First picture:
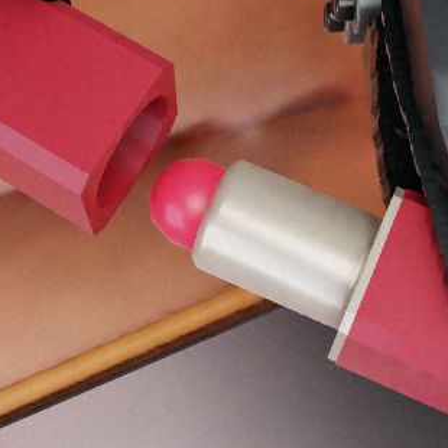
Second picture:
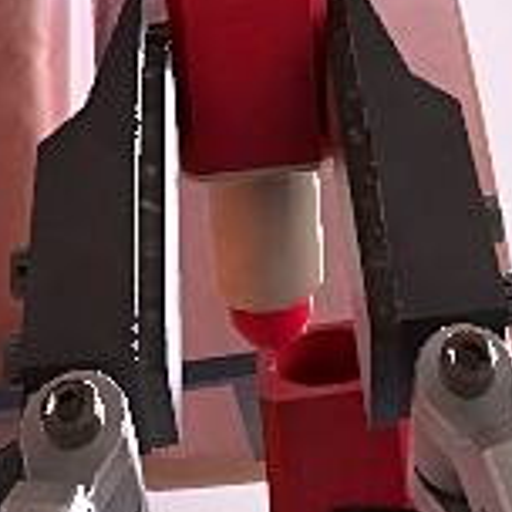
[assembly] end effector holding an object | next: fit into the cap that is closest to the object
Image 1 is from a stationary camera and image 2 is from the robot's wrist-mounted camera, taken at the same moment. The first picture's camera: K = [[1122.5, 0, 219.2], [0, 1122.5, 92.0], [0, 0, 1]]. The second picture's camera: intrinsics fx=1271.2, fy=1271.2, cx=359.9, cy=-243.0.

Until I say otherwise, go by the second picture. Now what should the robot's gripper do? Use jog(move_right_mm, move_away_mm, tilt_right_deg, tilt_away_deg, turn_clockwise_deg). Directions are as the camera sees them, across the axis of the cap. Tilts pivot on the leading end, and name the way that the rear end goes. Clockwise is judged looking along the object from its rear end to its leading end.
jog(7.7, -0.2, -1, 7, 0)
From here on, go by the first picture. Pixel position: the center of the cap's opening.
(132, 151)
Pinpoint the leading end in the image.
(156, 186)
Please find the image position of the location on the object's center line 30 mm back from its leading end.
(364, 275)
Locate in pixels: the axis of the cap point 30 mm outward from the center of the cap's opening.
(336, 271)
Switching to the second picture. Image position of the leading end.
(273, 339)
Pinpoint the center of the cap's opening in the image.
(329, 356)
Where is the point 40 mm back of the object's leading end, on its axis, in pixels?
(251, 71)
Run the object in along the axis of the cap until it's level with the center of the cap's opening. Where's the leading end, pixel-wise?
(275, 362)
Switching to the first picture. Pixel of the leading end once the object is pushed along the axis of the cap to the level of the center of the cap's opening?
(135, 174)
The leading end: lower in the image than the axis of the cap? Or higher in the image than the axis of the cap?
lower
